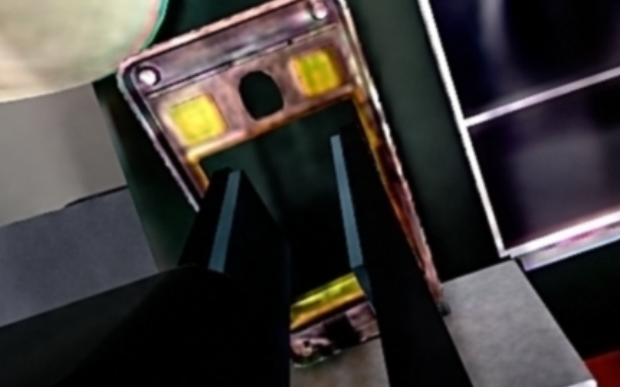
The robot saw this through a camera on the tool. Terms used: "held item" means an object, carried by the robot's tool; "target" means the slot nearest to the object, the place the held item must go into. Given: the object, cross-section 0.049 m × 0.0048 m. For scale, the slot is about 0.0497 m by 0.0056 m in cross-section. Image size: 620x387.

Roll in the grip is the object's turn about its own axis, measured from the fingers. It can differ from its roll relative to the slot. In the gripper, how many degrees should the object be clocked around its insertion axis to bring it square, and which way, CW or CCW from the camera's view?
9° CW
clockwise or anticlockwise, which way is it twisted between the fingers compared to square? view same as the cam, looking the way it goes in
anticlockwise
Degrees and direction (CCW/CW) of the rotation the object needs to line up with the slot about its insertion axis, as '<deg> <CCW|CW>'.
8 CW
